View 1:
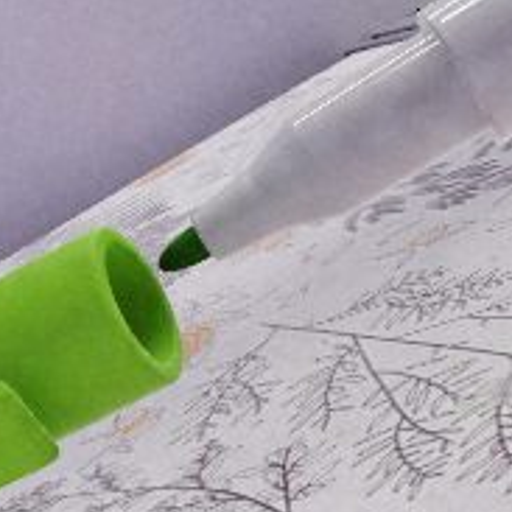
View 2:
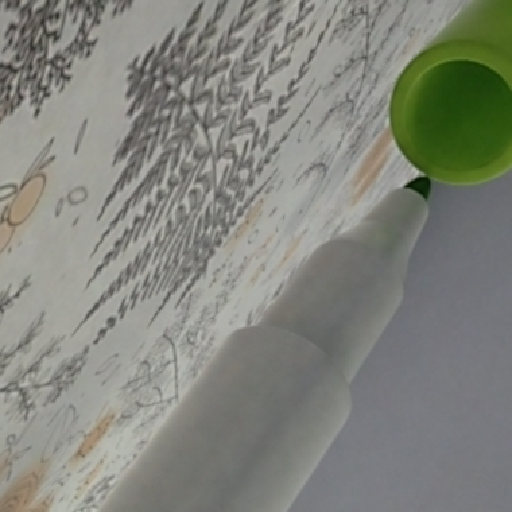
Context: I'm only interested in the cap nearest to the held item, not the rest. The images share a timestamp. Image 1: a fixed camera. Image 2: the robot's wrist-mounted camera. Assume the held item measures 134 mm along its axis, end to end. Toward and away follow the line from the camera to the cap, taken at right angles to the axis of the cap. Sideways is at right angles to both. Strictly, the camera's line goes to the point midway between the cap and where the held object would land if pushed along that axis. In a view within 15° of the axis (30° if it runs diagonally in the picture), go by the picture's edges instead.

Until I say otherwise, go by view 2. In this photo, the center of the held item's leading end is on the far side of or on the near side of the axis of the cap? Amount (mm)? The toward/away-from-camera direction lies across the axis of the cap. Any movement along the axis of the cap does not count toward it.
Far side, 5.1 mm
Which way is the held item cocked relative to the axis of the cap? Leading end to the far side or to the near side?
Near side
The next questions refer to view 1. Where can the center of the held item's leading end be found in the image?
(158, 268)
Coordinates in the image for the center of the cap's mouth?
(140, 303)
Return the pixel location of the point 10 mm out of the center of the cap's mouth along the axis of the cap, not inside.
(277, 234)
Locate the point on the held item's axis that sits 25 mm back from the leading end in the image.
(475, 68)
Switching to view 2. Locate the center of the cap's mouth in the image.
(459, 116)
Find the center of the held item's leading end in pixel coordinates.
(426, 178)
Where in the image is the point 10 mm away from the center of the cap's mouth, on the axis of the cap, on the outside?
(403, 174)
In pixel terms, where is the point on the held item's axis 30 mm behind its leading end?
(240, 443)
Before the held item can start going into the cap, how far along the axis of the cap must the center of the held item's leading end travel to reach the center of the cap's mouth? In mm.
0.6 mm
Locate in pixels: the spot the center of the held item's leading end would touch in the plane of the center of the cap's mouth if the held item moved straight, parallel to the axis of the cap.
(429, 174)
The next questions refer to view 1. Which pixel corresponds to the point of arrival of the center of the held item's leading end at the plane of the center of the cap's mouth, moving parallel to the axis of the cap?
(150, 272)
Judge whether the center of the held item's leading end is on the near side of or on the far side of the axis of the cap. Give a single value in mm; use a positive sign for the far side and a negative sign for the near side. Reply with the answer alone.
+5.1
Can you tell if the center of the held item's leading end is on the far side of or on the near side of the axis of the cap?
Far side
